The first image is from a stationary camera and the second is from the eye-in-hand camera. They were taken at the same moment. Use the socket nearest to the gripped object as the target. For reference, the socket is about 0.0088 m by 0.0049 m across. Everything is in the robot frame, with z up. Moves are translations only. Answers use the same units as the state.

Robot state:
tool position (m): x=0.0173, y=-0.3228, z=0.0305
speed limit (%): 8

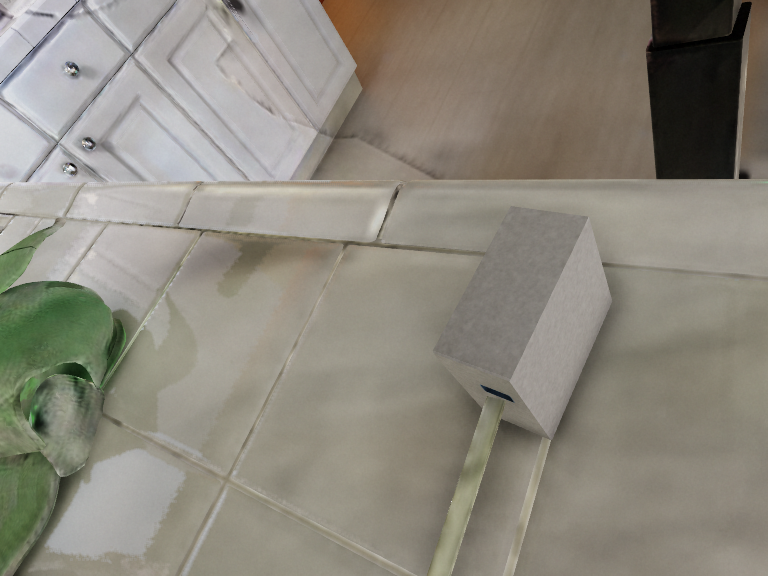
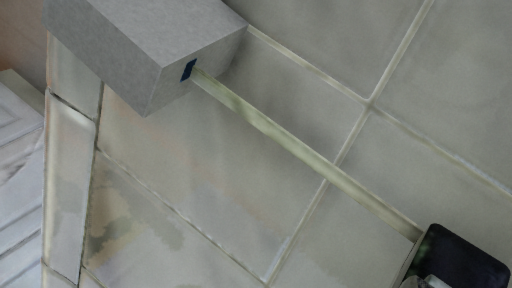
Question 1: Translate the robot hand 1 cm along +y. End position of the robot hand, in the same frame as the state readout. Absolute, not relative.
x=0.0173, y=-0.3128, z=0.0305
